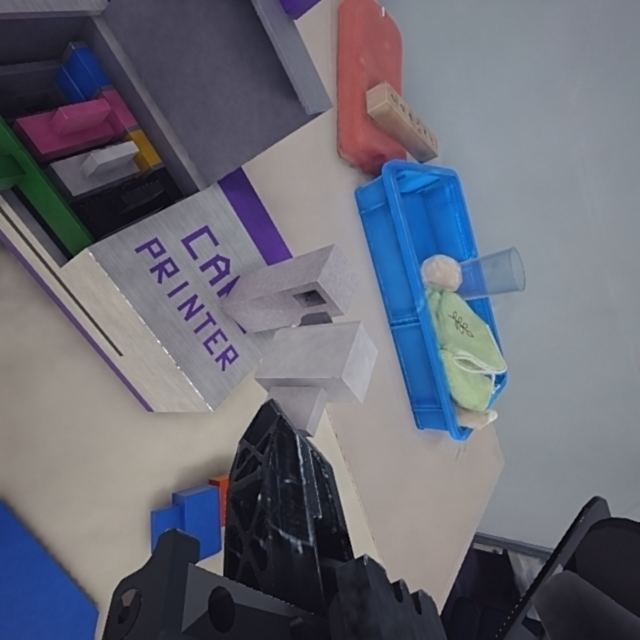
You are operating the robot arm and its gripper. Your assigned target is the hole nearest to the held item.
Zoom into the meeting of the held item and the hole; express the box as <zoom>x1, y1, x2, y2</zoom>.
<zoom>250, 250, 430, 430</zoom>
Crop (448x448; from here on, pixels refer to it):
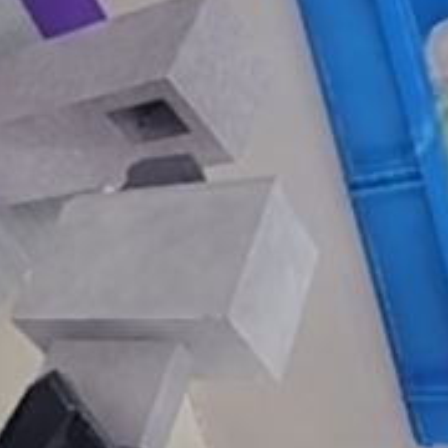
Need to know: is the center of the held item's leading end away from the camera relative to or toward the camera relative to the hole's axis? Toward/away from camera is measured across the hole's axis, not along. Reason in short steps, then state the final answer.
Leading end at (173, 163), hole at (147, 122)
Gap along the axis ≈ 9.9 mm
Pushed straight in, it lands at (190, 126)
Its miss has a component of 15.2 px toward the camera
Scale that way ≈ 3.03 px/mm
Offset = 15.2 / 3.03 = 5.0 mm
Final answer: Toward
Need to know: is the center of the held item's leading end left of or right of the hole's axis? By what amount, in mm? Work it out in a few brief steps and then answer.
Leading end at (173, 163), hole at (147, 122)
Gap along the axis ≈ 9.9 mm
Pushed straight in, it lands at (190, 126)
Its miss has a component of 40.3 px right
Scale that way ≈ 5.06 px/mm
Offset = 40.3 / 5.06 = 8.0 mm
Final answer: Right, 8.0 mm
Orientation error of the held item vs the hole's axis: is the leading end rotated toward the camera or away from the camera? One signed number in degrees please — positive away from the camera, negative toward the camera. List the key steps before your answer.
If it were straight, the held item would be seen about 55° from end-on
It's seen about 54° from end-on
Its rear end leans 55 - 54 = 1° toward the camera, so its leading end points away from the camera
Final answer: 1
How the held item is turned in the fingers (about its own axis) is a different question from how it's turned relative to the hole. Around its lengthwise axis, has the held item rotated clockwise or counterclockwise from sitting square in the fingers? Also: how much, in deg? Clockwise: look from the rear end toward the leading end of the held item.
Clockwise, 5°
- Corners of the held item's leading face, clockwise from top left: (138, 155), (192, 149), (208, 172), (155, 177)
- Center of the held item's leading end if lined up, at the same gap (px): (129, 159)
